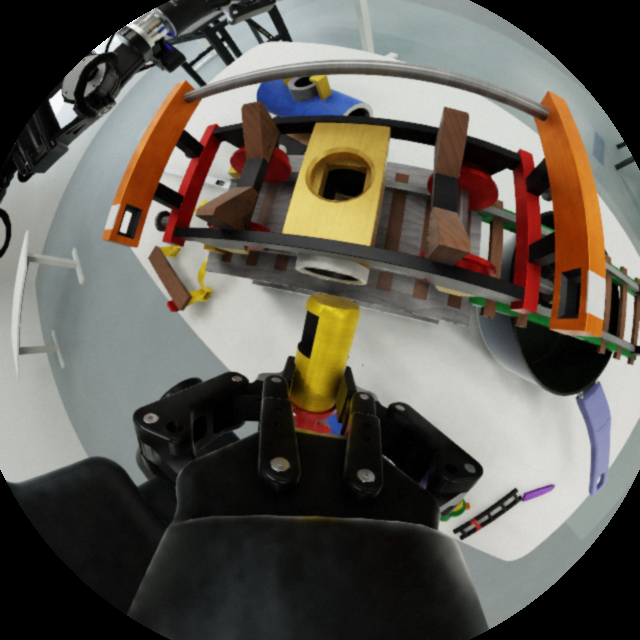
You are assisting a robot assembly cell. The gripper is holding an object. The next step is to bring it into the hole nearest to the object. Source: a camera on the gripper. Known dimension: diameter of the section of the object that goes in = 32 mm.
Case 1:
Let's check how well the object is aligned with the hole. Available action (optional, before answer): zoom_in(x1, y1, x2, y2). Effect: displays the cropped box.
zoom_in(200, 150, 520, 470)
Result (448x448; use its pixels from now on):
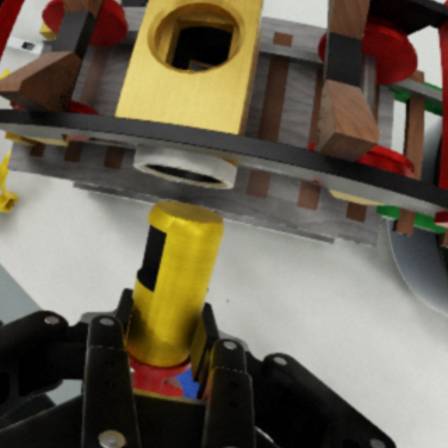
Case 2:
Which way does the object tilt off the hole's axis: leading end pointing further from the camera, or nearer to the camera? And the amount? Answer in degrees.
15° nearer
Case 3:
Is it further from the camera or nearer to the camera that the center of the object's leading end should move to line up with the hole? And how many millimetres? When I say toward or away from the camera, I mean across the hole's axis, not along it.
Can't tell exactly from this view: somewhere between 10 mm nearer and 10 mm further. A closer look or another angle would help.
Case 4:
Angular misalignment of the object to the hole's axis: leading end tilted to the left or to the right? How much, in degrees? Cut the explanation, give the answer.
1° right
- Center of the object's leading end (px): [189, 211]
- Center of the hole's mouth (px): [182, 175]
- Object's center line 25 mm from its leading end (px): [176, 266]
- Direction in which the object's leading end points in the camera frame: [0.21, -0.92, -0.32]
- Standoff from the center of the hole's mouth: 13 mm
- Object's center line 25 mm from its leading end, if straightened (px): [176, 271]
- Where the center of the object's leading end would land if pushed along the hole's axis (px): [196, 179]
